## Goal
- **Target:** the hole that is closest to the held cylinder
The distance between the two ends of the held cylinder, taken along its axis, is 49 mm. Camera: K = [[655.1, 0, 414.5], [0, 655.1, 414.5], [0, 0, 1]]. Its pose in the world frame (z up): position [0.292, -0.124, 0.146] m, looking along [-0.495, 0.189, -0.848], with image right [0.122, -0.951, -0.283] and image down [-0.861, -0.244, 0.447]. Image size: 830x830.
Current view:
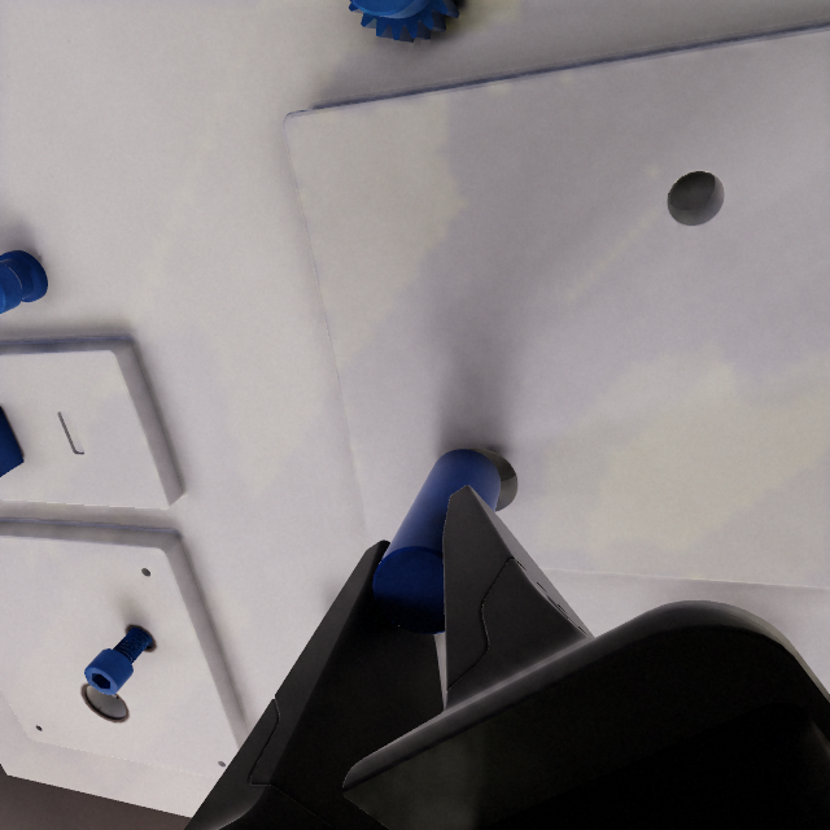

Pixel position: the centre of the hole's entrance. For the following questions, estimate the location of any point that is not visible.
[479, 481]
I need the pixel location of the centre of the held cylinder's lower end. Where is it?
[465, 480]
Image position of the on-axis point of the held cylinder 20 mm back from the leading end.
[451, 516]
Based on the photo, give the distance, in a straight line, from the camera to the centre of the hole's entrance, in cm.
15.2 cm
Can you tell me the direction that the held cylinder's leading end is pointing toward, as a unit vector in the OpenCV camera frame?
[0.22, -0.26, 0.94]
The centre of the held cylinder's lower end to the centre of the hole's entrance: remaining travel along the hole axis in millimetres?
2 mm
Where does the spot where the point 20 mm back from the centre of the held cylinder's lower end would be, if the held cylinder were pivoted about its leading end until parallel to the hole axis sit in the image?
[444, 533]
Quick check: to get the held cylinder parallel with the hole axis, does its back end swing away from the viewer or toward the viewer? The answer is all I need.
away
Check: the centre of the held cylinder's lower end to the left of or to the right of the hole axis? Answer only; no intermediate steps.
left
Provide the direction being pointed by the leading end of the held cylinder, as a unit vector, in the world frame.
[-0.21, 0.04, -0.98]
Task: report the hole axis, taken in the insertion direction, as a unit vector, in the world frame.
[0.00, 0.00, -1.00]
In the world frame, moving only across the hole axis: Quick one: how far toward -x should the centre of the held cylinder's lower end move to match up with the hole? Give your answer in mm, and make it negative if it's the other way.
1
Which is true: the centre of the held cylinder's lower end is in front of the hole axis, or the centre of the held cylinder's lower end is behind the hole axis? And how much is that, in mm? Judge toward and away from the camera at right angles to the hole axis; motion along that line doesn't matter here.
0 mm
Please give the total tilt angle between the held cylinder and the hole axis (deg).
13
